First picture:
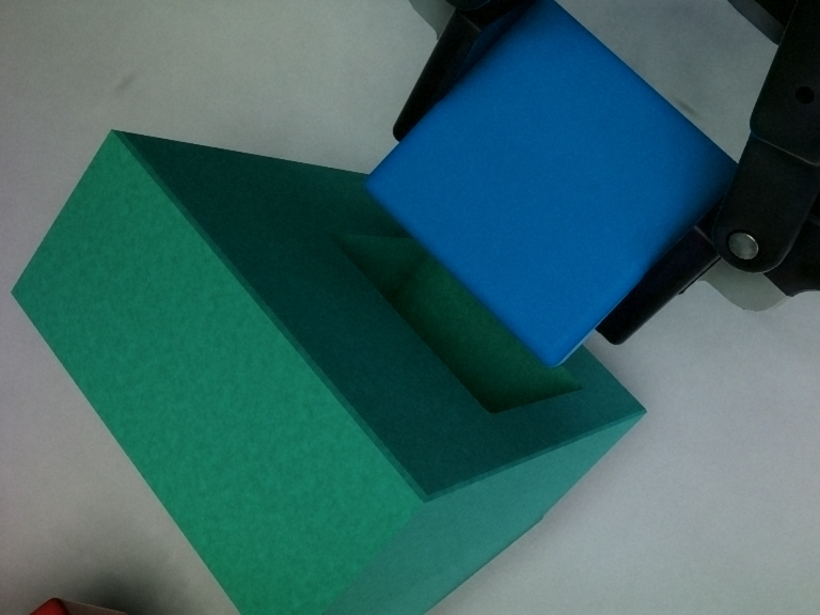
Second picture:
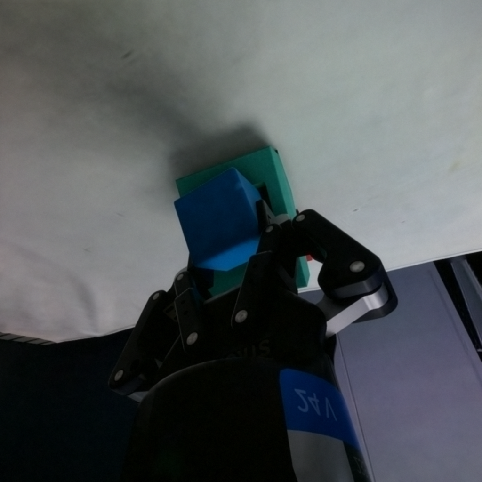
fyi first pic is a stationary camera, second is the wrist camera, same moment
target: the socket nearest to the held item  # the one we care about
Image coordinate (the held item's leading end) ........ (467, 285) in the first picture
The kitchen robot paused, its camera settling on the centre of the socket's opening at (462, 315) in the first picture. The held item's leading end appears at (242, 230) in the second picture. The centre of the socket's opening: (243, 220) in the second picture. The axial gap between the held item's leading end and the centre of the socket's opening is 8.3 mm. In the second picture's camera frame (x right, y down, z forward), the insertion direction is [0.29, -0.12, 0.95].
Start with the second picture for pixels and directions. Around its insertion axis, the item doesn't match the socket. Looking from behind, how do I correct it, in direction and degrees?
Clockwise by 11°

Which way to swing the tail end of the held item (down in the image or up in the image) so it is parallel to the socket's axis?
Down

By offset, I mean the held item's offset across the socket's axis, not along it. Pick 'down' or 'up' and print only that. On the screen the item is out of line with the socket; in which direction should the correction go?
up

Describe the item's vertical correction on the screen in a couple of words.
Move it up

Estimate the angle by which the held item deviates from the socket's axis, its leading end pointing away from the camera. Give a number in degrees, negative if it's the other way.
-3
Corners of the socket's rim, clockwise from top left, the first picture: (325, 232), (442, 240), (584, 388), (490, 414)
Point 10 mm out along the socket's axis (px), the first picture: (491, 281)
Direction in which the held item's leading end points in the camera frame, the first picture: [-0.69, 0.72, 0.09]
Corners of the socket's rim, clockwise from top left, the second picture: (208, 199), (264, 181), (281, 242), (224, 256)
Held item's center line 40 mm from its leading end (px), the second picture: (219, 219)
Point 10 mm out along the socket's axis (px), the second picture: (240, 221)
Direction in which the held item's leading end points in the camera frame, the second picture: [0.39, 0.15, 0.91]
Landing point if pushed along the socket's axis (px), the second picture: (245, 229)
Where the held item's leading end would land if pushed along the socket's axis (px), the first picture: (443, 313)

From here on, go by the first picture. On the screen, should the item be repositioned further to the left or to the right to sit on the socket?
It should be repositioned further to the right.

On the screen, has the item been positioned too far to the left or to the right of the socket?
It has been positioned too far to the left.
